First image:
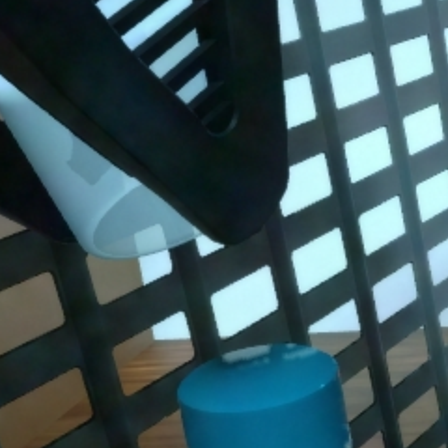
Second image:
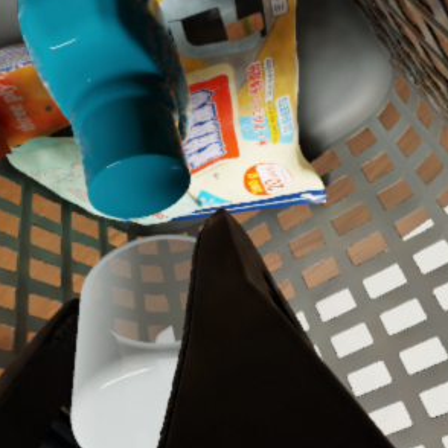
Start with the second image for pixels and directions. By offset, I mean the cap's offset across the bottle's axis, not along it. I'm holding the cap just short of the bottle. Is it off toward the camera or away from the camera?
It's off toward the camera.
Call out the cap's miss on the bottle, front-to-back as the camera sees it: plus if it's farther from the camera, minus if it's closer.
-5.8 mm
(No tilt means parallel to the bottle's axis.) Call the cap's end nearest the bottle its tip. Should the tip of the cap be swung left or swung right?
It should be swung left.
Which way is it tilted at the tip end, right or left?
right
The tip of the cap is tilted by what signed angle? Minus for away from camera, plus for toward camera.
-17°
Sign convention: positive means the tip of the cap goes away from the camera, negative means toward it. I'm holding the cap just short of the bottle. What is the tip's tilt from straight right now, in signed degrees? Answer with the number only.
17
